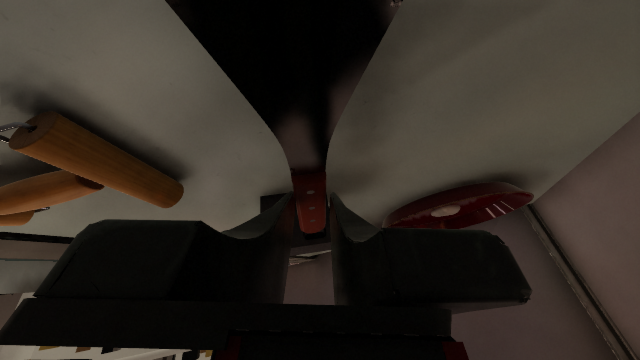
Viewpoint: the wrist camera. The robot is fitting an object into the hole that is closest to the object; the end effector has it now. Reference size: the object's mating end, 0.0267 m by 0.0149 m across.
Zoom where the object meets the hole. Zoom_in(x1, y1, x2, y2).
zoom_in(270, 160, 370, 260)
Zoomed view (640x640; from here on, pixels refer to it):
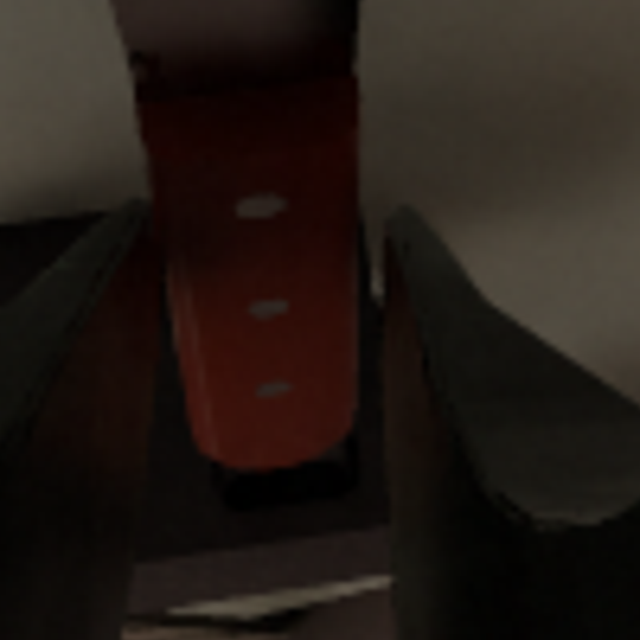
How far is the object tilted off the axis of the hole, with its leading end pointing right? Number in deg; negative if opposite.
-1
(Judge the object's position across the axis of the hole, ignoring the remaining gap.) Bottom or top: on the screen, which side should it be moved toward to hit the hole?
top
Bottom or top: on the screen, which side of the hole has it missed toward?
bottom
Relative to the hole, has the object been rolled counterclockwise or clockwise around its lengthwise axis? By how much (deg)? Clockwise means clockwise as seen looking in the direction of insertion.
1° counterclockwise
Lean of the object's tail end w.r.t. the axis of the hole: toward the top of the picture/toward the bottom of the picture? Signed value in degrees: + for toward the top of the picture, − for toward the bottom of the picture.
+1
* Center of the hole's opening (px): x=285, y=461
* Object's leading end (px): x=272, y=425
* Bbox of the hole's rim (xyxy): [210, 413, 360, 511]
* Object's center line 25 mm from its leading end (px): x=269, y=378
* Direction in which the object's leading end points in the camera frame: [-0.01, 0.49, 0.87]
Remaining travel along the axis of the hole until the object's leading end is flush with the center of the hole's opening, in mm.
Unclear when looking along the axis: about 33 to 61 mm. A side view would settle it.
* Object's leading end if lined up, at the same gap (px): x=280, y=407
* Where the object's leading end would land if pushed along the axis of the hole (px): x=278, y=477
